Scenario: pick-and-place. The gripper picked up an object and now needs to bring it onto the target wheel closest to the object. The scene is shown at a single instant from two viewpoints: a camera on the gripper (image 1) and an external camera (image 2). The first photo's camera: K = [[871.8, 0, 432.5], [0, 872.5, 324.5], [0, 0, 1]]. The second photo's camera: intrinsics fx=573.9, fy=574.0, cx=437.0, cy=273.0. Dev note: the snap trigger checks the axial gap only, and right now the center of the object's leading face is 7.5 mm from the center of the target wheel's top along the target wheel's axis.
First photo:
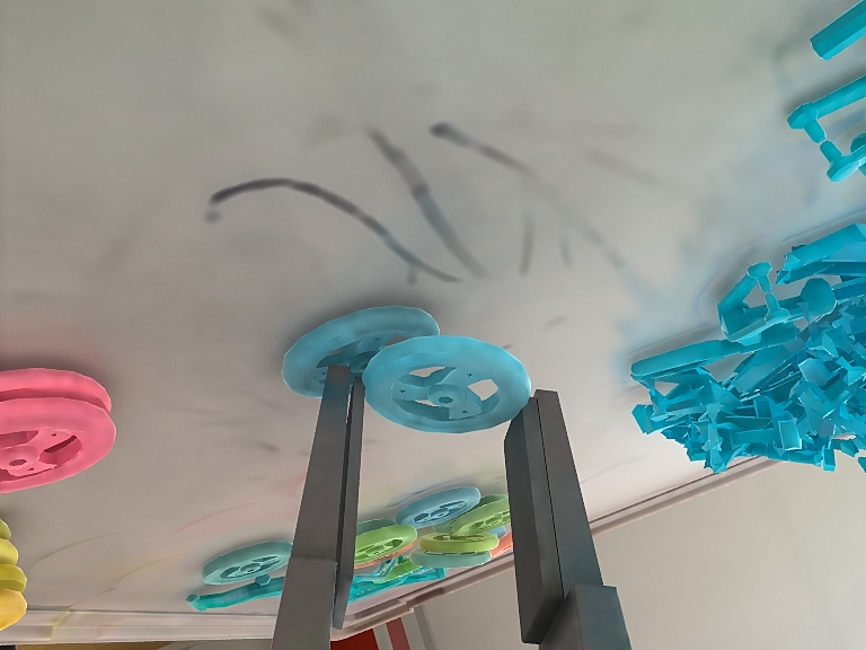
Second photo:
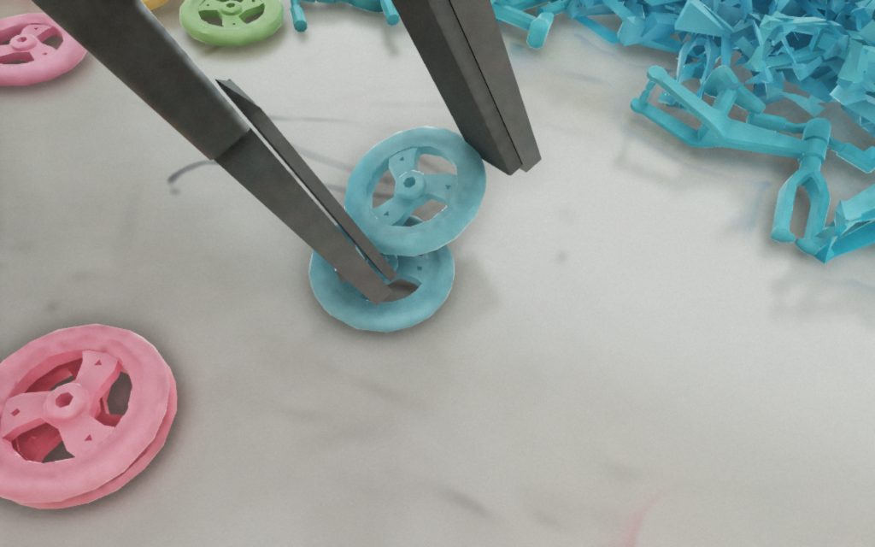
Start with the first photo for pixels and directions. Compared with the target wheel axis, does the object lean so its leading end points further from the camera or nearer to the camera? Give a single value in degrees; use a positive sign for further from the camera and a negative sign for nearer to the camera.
12
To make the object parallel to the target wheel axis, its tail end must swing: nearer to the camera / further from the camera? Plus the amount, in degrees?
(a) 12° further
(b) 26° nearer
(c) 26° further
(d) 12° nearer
a
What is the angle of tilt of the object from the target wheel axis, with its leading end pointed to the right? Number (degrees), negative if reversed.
19
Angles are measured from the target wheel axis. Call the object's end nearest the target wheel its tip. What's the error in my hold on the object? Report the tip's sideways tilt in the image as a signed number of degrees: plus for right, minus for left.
19°
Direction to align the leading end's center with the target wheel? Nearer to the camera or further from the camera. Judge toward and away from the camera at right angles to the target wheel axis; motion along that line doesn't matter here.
further
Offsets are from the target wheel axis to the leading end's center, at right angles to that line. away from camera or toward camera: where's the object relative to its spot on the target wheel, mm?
toward camera, 1.2 mm
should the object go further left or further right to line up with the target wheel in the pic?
further left
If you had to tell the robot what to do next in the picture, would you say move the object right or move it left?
I'd say move it left.
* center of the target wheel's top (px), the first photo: (365, 366)
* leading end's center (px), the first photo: (446, 376)
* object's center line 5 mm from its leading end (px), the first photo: (445, 400)
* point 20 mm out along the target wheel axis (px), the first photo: (397, 465)
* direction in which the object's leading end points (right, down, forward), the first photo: [0.04, -0.83, 0.56]
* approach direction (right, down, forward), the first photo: [-0.31, -0.86, 0.40]
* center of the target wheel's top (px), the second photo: (381, 260)
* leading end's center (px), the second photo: (417, 195)
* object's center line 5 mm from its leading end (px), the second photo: (409, 182)
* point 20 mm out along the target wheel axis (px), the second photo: (380, 192)
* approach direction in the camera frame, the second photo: [-0.06, 0.59, 0.81]
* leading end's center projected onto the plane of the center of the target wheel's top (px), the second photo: (416, 219)
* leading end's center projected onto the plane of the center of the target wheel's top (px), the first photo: (433, 340)
